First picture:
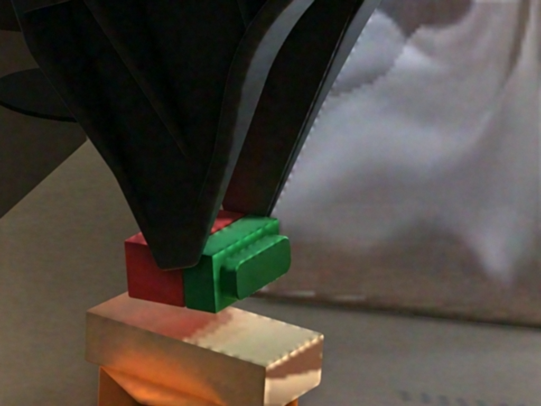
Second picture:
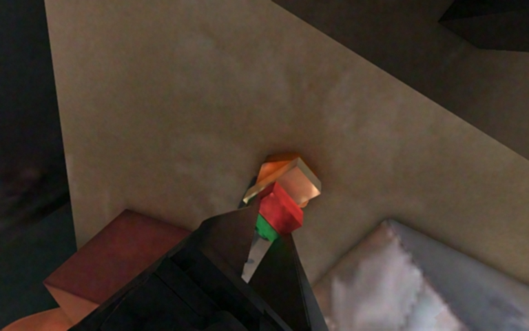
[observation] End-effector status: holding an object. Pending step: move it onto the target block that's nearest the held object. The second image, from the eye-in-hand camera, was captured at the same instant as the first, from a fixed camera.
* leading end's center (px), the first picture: (205, 286)
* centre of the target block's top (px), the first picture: (204, 321)
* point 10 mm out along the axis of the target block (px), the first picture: (206, 286)
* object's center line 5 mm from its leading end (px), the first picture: (204, 268)
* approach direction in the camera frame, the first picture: [-0.06, 0.95, 0.32]
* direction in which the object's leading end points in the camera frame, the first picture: [0.05, 0.95, 0.32]
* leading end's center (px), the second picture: (275, 205)
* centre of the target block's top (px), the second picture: (279, 197)
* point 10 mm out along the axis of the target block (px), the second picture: (276, 205)
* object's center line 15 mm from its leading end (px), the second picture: (272, 218)
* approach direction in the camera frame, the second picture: [0.24, -0.50, 0.83]
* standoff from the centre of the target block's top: 10.3 mm
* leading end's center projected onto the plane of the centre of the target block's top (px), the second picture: (278, 196)
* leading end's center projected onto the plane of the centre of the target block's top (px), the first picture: (203, 322)
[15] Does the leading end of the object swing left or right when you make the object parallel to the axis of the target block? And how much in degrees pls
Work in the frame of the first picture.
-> left, 6°
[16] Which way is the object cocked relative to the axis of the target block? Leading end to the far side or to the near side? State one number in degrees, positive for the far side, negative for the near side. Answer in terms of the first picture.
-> 0
